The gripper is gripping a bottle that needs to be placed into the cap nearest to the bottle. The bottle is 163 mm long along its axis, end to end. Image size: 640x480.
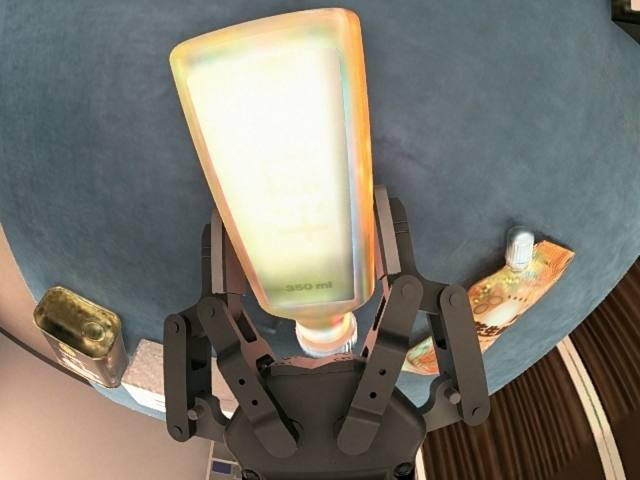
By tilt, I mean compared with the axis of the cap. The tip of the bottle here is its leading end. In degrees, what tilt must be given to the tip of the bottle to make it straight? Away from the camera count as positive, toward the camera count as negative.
-3°
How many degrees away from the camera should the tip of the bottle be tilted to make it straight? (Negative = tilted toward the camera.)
-3°
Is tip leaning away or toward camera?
away
